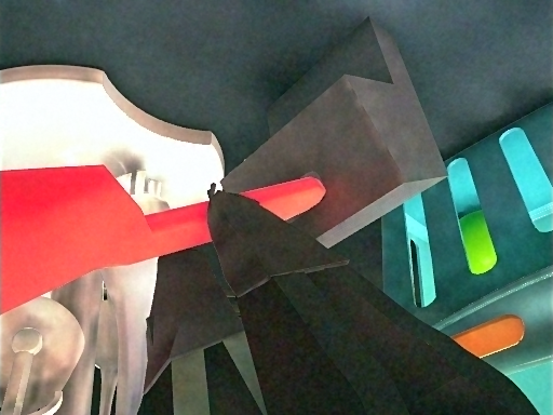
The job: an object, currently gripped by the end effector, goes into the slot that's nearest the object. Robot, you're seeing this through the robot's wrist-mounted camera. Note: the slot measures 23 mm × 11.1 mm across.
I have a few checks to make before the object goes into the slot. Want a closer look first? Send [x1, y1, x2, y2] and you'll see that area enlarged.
[120, 10, 420, 310]
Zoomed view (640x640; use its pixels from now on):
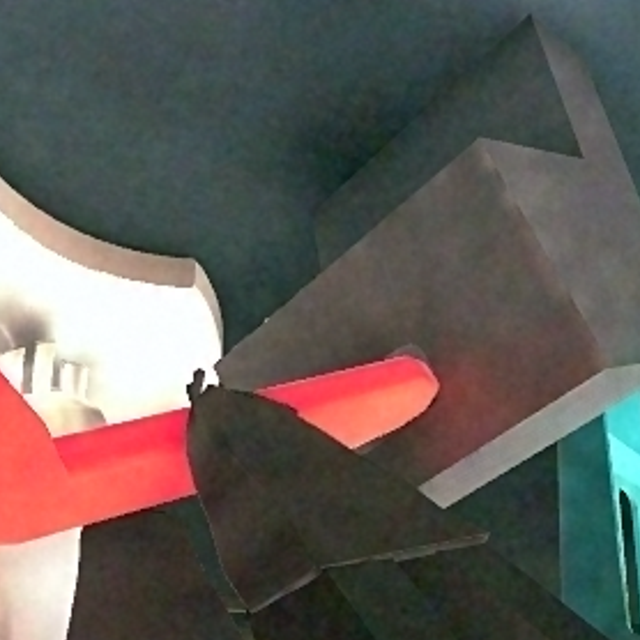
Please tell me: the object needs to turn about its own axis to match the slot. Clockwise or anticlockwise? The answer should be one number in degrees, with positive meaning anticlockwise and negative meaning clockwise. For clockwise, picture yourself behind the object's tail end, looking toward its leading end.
-5
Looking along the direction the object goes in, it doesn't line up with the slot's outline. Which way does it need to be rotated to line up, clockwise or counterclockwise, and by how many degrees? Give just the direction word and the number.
clockwise 5
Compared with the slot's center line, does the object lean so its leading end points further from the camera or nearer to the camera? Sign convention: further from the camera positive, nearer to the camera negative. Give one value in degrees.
0
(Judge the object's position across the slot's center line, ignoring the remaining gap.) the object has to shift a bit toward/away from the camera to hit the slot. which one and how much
away, 8 mm
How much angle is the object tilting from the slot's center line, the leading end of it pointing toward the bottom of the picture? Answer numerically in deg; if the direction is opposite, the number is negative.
-1
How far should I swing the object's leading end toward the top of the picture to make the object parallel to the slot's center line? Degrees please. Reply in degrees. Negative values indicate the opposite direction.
-1
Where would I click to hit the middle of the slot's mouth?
(378, 403)
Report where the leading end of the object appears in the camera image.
(410, 396)
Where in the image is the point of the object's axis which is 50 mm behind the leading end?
(171, 445)
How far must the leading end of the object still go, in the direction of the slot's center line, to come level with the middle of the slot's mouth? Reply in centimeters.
0.2 cm
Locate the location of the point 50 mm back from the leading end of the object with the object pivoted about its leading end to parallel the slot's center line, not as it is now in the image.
(166, 435)
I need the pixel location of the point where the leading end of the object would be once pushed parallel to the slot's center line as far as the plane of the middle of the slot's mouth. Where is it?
(418, 395)
